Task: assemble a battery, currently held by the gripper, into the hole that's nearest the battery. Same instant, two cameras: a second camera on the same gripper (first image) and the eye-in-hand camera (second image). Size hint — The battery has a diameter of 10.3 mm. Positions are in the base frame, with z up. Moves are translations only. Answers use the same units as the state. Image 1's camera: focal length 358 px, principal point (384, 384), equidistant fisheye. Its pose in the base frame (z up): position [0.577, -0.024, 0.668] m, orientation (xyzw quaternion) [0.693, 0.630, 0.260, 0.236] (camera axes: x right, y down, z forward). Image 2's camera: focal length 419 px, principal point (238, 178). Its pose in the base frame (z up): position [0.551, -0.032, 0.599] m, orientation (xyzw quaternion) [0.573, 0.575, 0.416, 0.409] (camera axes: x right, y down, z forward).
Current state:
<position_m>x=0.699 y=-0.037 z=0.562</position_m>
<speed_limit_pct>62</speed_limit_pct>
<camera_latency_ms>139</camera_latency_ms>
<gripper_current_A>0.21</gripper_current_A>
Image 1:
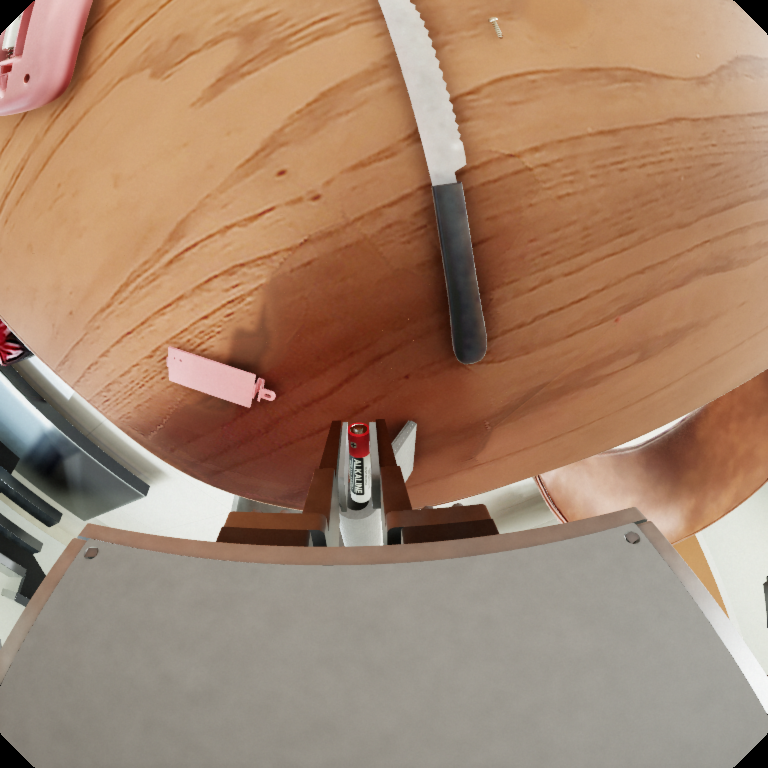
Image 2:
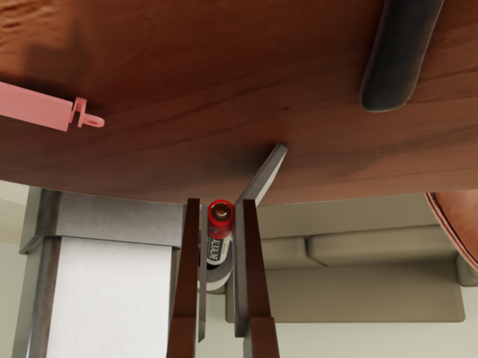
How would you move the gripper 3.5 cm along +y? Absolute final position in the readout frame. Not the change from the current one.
x=0.699 y=-0.002 z=0.562
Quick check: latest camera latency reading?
139 ms
